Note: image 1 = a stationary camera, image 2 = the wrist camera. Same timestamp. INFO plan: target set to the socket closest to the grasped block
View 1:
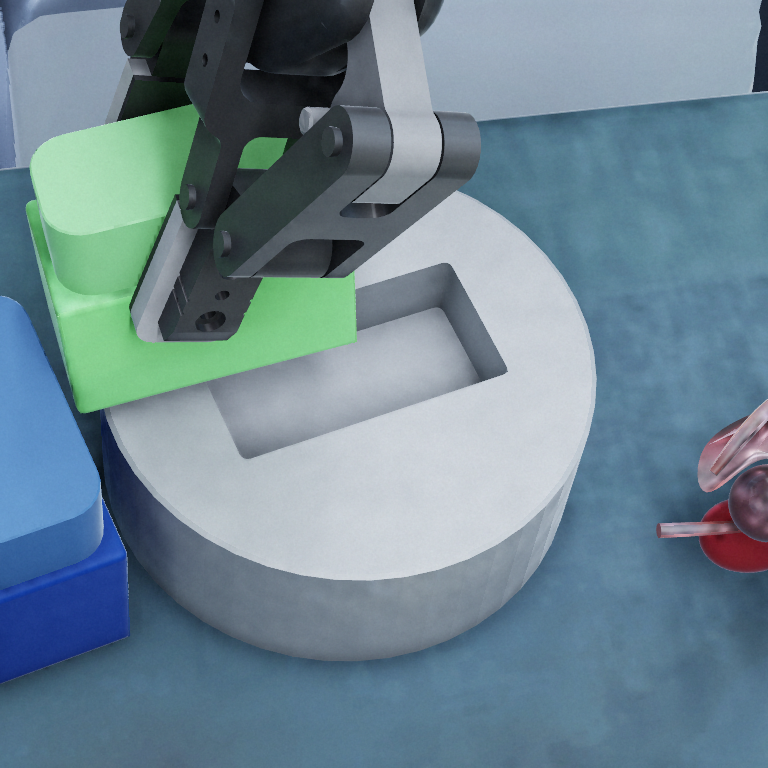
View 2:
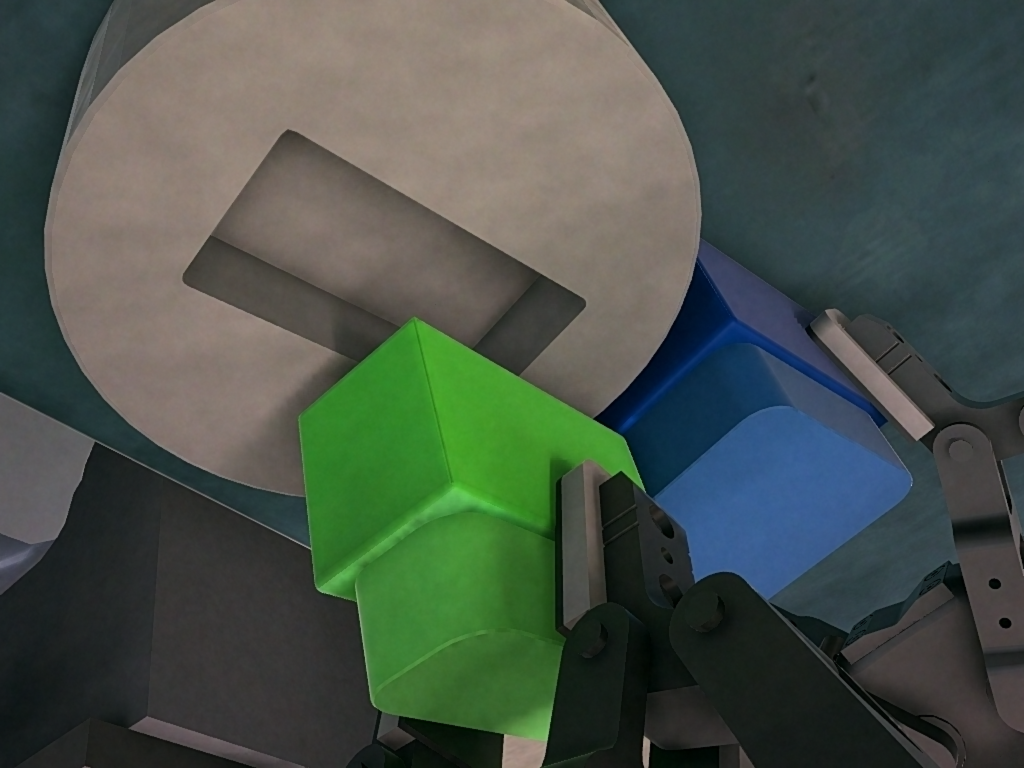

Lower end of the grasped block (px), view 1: (202, 324)
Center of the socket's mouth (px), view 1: (349, 356)
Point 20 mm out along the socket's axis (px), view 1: (355, 306)
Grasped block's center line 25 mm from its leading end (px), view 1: (192, 255)
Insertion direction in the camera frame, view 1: [-0.09, 0.55, 0.83]
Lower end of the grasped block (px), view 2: (473, 427)
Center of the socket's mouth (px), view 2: (398, 293)
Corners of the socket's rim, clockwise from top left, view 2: (286, 124), (590, 302), (479, 415), (177, 282)
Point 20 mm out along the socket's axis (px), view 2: (414, 366)
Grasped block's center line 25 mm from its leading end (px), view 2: (501, 531)
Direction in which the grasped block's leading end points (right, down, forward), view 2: [-0.23, -0.74, 0.63]
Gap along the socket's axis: 0.0055 m
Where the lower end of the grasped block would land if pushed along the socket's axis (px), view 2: (468, 408)
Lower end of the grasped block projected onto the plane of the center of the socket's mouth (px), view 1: (201, 338)
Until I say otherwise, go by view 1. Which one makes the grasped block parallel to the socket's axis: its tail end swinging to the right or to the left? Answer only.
Right
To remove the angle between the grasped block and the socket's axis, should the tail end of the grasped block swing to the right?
Yes
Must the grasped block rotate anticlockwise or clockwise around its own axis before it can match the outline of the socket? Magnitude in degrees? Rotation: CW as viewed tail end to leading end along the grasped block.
6° anticlockwise
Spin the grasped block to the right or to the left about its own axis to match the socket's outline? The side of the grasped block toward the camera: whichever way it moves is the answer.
Right
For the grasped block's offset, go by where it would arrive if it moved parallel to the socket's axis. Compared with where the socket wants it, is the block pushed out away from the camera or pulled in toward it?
Pushed out
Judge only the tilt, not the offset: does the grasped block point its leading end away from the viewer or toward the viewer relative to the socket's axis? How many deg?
2° toward
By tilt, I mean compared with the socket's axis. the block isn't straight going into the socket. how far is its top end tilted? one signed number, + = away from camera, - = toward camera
+2°
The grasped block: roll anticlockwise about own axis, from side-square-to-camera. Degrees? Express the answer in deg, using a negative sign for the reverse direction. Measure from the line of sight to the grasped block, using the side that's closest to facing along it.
+8
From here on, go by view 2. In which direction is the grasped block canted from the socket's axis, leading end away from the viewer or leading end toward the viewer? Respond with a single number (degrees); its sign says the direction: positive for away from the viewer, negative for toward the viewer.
-6
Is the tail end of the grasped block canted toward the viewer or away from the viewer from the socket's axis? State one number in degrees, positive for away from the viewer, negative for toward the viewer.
+6
